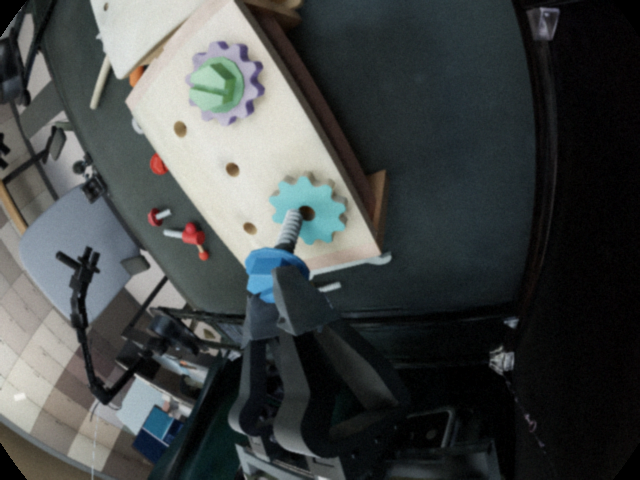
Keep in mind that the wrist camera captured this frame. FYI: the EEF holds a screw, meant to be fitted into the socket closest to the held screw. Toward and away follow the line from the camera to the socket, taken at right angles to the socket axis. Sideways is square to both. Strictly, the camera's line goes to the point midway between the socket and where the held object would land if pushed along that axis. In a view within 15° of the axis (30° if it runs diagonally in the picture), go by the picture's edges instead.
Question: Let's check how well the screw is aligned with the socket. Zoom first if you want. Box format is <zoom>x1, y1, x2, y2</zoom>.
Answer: <zoom>240, 180, 340, 280</zoom>
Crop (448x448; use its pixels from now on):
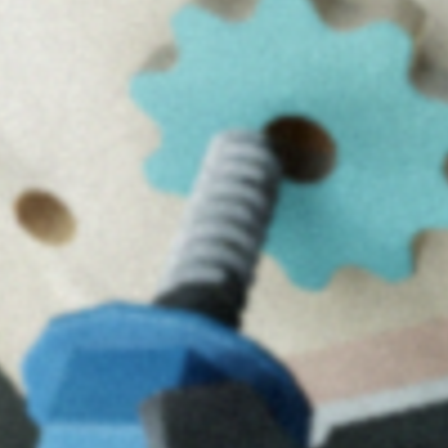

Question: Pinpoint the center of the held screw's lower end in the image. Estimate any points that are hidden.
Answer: (244, 155)

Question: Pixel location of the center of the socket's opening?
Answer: (297, 150)

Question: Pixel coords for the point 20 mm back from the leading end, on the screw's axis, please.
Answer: (211, 252)

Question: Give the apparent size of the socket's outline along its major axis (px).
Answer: 83

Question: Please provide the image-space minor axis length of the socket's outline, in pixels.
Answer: 64

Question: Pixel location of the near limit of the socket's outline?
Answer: (314, 121)

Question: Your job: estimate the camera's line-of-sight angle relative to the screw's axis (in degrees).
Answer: 41

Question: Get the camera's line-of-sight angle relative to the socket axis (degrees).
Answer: 39

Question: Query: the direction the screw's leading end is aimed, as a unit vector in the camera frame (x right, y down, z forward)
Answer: [0.14, -0.70, 0.70]

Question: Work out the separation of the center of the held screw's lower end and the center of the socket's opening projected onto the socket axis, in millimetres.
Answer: 4.3

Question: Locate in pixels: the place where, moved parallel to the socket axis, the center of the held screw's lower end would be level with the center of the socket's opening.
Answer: (254, 139)

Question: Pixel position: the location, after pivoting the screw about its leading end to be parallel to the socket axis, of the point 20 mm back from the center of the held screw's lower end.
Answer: (194, 241)

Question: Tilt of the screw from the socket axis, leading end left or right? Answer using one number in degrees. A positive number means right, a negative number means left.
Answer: -8
